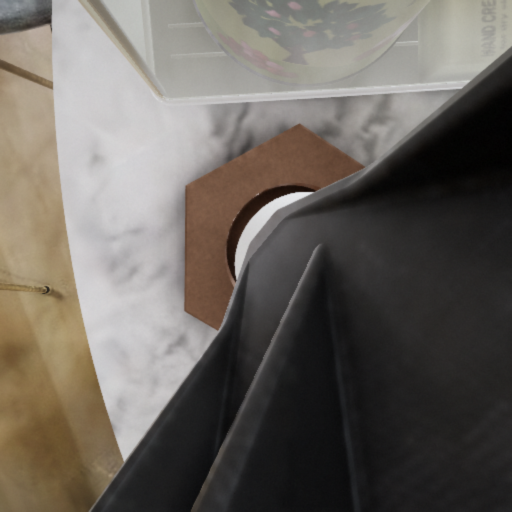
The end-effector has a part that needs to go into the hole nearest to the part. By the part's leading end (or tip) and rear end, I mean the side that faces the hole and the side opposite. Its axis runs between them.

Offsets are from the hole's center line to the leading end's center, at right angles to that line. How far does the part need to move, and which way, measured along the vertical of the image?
0.8 mm toward the top
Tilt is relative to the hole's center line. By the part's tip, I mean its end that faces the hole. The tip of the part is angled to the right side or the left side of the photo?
It is angled to the left side.
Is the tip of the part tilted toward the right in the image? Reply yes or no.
no
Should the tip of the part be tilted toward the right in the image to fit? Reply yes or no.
yes
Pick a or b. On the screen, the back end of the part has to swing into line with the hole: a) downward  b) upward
b
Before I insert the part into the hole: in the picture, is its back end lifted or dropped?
Dropped
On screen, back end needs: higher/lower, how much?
Higher, 7°
